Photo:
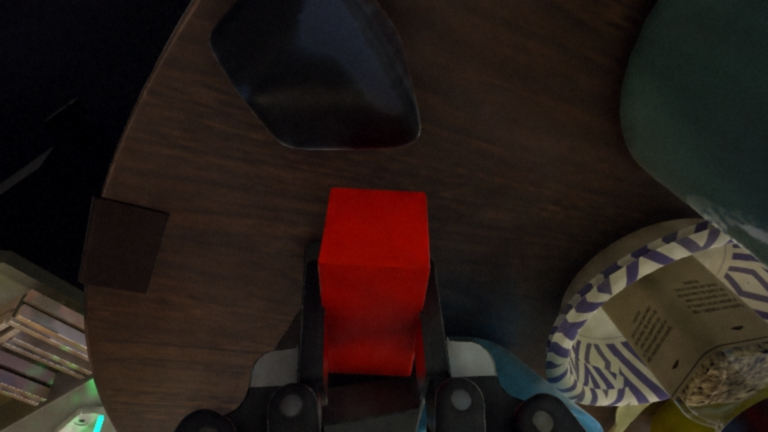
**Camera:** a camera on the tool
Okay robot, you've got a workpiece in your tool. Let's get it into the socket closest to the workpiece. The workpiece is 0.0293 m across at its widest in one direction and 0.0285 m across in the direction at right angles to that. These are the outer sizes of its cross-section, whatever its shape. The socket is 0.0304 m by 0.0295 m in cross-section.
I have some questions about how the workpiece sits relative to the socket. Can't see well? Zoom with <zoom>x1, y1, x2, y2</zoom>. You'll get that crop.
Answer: <zoom>140, 122, 450, 432</zoom>
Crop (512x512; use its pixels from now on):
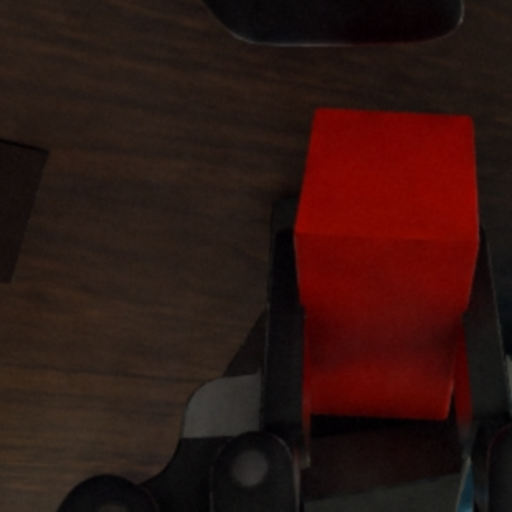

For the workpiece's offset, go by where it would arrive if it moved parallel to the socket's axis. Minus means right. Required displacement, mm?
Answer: 4.5 mm

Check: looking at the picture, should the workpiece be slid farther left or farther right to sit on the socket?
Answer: Farther left

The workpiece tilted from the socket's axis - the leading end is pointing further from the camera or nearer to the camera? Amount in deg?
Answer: Further, 6°

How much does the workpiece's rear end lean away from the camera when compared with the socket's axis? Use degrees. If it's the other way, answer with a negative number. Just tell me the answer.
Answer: -6

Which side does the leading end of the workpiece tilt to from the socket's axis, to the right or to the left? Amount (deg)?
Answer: 0°

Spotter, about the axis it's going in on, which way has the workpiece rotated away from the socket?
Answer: Clockwise

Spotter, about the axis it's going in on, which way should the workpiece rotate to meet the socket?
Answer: Counterclockwise

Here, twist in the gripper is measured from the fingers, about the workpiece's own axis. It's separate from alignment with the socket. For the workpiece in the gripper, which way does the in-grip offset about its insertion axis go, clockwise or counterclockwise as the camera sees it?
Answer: clockwise

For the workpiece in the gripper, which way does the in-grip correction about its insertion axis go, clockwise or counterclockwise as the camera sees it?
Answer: counterclockwise
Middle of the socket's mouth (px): (360, 368)
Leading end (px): (381, 355)
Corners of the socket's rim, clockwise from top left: (289, 323), (411, 308), (440, 419), (300, 440)
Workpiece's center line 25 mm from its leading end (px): (384, 289)
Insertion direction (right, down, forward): [-0.05, 0.78, 0.62]
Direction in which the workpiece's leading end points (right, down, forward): [-0.04, 0.71, 0.70]
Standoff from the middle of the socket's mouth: 5.0 mm
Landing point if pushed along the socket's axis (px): (381, 369)
